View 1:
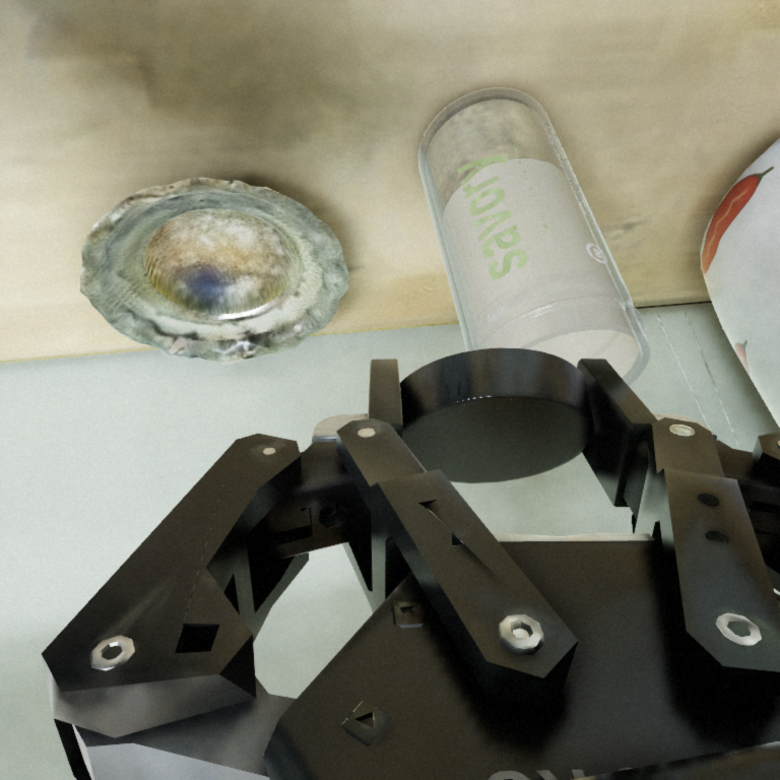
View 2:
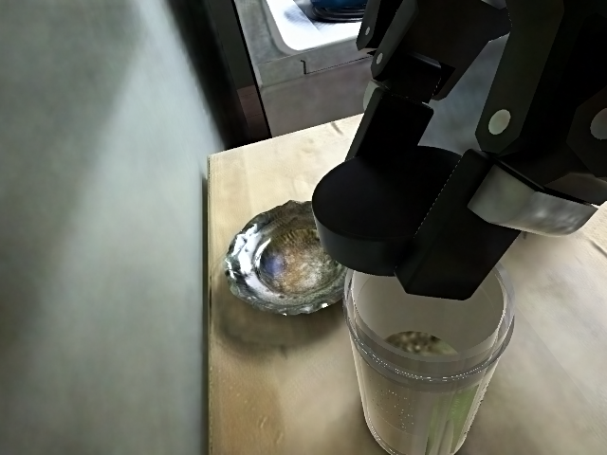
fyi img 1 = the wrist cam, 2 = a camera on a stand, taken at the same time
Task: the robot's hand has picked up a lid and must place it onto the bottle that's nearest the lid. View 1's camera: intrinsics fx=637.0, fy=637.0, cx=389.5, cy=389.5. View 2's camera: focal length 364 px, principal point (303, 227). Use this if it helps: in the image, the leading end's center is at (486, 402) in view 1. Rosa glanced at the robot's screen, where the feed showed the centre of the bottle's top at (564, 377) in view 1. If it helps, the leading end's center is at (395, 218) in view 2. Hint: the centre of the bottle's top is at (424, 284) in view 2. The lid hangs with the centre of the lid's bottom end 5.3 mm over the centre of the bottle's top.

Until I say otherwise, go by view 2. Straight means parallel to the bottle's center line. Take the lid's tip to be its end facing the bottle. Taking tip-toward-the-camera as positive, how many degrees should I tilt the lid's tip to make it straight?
-5.4 degrees
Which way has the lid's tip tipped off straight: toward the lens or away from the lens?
Toward the lens, by 5.4°.
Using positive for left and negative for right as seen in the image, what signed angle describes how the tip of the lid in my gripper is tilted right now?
-4.8°
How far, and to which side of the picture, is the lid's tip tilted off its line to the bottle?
4.8° to the right
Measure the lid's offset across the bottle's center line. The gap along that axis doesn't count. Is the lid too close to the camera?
No.
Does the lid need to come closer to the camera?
Yes.
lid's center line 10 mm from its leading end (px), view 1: (490, 436)
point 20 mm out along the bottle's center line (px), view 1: (587, 443)
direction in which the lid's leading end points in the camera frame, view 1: [-0.03, -0.86, 0.51]
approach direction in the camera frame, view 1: [-0.15, -0.83, 0.53]
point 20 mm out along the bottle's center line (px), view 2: (428, 236)
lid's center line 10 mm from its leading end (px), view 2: (393, 192)
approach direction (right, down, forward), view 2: [0.18, 0.70, 0.69]
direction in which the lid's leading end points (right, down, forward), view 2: [0.24, 0.76, 0.60]
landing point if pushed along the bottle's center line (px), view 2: (396, 230)
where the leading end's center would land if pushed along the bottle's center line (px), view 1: (482, 385)
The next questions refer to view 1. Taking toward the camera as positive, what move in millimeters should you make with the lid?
-9.1 mm
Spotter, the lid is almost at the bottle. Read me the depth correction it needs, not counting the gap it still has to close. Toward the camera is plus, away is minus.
-9.1 mm
